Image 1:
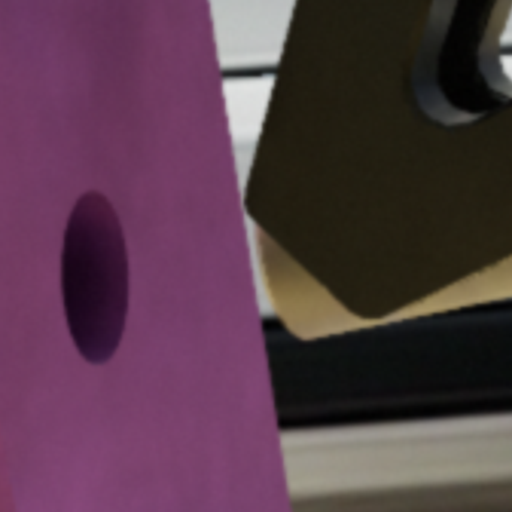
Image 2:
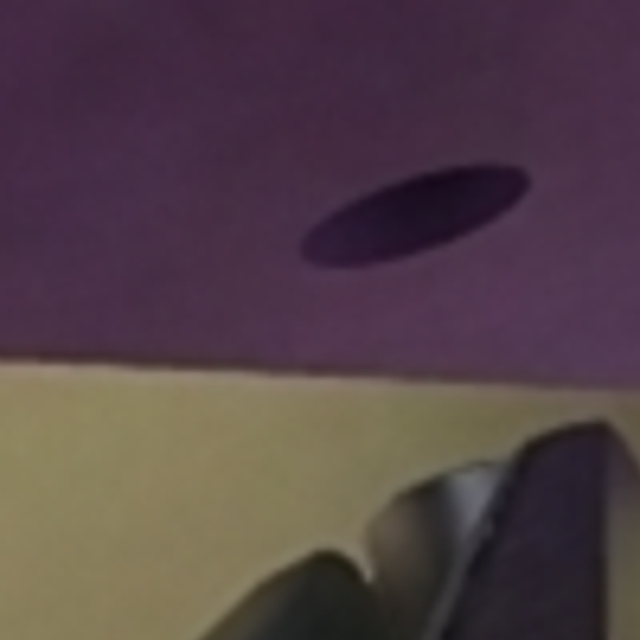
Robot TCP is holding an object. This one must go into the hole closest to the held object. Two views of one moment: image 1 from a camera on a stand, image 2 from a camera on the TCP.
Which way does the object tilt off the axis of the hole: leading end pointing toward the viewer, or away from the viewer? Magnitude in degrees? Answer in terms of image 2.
10° away
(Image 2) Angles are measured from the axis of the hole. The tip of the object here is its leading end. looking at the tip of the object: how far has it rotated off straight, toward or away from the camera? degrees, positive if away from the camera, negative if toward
+10°
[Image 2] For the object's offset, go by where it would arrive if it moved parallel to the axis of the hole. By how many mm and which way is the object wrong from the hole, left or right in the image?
2 mm left
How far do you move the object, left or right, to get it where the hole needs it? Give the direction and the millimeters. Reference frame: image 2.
2 mm right
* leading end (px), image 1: (283, 262)
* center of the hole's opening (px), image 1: (95, 277)
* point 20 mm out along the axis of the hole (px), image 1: (346, 269)
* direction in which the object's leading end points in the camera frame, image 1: [-0.88, 0.18, 0.44]
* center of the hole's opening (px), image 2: (415, 217)
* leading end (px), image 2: (467, 502)
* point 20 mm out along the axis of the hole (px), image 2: (533, 561)
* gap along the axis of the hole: 16 mm
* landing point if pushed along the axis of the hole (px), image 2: (375, 229)
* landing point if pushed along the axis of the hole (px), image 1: (84, 269)
